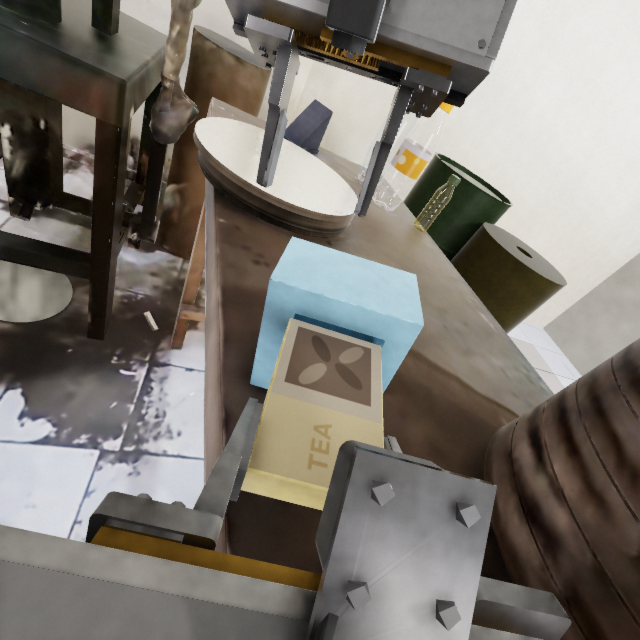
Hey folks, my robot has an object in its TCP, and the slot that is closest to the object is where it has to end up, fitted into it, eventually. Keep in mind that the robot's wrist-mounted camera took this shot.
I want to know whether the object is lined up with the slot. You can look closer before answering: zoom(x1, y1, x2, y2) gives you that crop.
zoom(160, 210, 500, 550)
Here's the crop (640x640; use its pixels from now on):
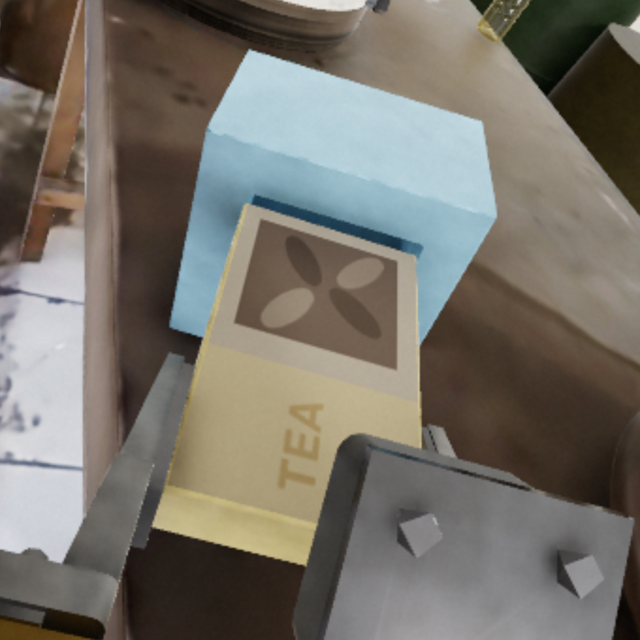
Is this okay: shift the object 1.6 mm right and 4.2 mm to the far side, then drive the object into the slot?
No. Tilt the object's tail end 3 degrees to the near side, pivoting on its leading end. Twist it 3 degrees counterclockwise, as seen from its tail end. Then make that move, and push it straight in.
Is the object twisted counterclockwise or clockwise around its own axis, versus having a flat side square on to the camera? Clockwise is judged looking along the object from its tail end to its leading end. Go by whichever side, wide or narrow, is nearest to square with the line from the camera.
Clockwise
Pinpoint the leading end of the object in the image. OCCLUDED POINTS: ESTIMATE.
(322, 250)
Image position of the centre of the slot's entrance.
(328, 245)
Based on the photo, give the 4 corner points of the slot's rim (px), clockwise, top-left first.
(249, 192), (425, 245), (400, 293), (236, 244)
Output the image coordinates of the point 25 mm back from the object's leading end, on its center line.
(314, 309)
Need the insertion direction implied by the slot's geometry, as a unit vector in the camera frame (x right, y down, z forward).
[0.15, -0.60, 0.79]
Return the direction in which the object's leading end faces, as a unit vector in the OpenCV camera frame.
[0.12, -0.65, 0.75]
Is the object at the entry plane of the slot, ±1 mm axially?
No
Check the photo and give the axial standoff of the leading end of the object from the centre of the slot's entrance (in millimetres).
7.7 mm
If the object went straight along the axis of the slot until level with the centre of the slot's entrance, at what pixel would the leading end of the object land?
(325, 235)
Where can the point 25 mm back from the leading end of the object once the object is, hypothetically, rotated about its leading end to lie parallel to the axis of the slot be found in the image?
(311, 305)
